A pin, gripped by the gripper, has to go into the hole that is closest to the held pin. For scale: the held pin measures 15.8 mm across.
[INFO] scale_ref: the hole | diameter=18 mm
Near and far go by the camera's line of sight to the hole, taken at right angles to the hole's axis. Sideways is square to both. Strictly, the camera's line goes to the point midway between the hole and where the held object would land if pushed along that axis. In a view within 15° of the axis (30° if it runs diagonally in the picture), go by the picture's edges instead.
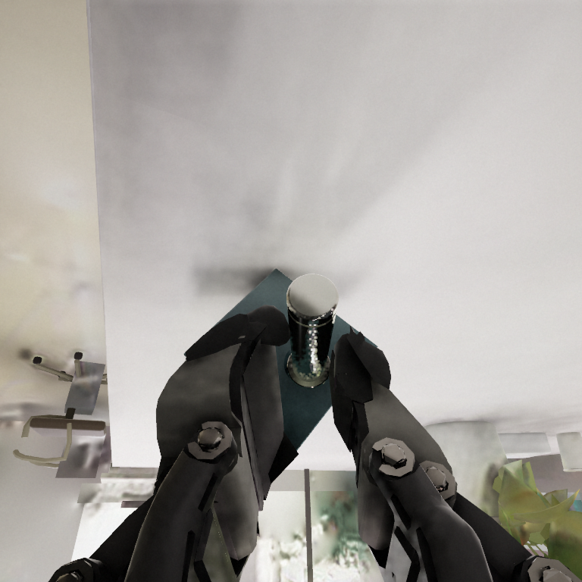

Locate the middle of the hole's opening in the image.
(305, 364)
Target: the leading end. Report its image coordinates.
(308, 367)
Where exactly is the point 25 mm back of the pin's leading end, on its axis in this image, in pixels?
(310, 344)
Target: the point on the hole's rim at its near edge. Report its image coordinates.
(298, 384)
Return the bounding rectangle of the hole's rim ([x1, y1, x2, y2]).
[284, 343, 326, 385]
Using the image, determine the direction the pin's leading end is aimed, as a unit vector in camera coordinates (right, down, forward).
[0.03, 0.47, 0.88]
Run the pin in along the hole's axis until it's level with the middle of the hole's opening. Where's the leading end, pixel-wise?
(304, 380)
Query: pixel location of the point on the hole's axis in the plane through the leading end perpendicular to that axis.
(310, 349)
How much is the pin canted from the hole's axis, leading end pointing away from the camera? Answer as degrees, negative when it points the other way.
3
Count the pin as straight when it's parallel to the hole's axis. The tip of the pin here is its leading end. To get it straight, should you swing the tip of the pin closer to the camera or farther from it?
closer
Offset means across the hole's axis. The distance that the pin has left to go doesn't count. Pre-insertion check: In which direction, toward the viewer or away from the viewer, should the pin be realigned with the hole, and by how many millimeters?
Away from the viewer, 6.7 mm
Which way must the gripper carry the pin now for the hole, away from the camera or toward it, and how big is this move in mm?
Away from the camera, 6.7 mm.
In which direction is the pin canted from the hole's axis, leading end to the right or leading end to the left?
right
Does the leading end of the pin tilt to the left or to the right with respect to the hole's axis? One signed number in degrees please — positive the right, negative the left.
5
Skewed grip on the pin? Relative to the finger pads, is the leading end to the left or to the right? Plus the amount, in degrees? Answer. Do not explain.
2° left
